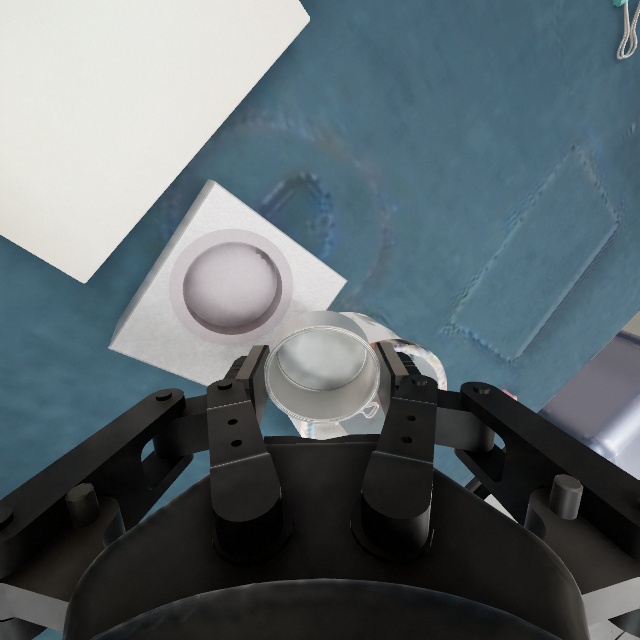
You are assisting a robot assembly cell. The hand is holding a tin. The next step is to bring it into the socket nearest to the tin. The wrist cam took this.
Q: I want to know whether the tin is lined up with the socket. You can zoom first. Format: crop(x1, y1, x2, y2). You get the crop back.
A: crop(70, 150, 410, 490)
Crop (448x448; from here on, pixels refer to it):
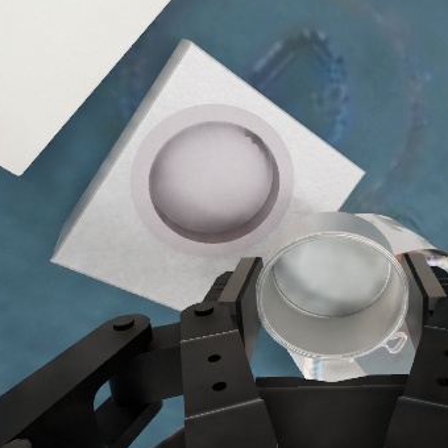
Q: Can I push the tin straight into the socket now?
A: Not yet. Tilt the tin's rear end 21° right, pivoting on its leading end. Move the tin 33.8 mm left and 25.3 mm up in the image. Then slide it straight in.
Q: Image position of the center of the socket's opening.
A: (217, 185)
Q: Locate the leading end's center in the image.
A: (331, 267)
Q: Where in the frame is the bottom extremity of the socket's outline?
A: (224, 242)
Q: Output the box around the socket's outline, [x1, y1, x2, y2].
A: [148, 120, 279, 243]
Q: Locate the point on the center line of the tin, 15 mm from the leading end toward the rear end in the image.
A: (332, 290)
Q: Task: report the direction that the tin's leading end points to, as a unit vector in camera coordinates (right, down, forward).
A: [-0.01, -0.43, 0.90]
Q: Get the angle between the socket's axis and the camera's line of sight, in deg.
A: 20°
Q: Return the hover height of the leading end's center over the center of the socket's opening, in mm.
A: 34.5 mm
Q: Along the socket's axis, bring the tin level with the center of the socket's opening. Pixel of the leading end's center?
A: (302, 230)
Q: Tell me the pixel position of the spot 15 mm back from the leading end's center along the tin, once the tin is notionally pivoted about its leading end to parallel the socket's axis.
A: (347, 288)
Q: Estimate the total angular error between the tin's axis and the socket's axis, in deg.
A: 21°
